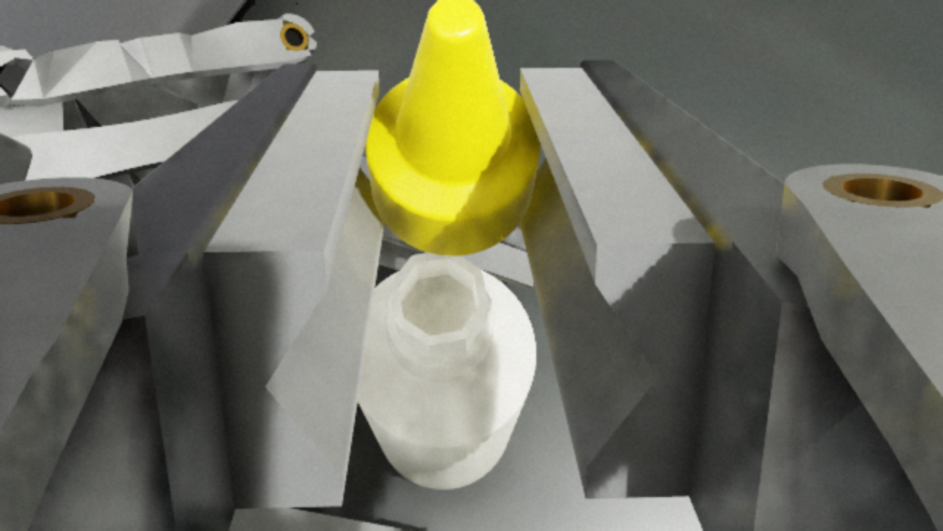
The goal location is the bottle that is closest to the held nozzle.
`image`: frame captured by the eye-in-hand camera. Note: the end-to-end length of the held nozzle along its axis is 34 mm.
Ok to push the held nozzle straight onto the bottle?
No. Tilt the held nozzle's rear end 5 degrees toward the viewer, pivoting on its leading end. Move the held nozzle 2 mm to the left and 6 mm toward the viewer. Then guide it straight on.
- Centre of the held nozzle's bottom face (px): (452, 184)
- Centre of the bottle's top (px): (438, 296)
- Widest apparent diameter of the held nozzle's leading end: 161 px
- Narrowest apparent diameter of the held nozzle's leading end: 143 px
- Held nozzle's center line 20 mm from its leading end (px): (454, 97)
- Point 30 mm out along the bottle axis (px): (436, 228)
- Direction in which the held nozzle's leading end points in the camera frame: [-0.03, 0.38, 0.92]
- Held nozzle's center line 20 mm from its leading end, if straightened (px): (453, 110)
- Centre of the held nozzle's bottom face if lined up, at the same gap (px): (436, 229)
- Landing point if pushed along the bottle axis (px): (451, 259)
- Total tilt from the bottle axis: 5 degrees
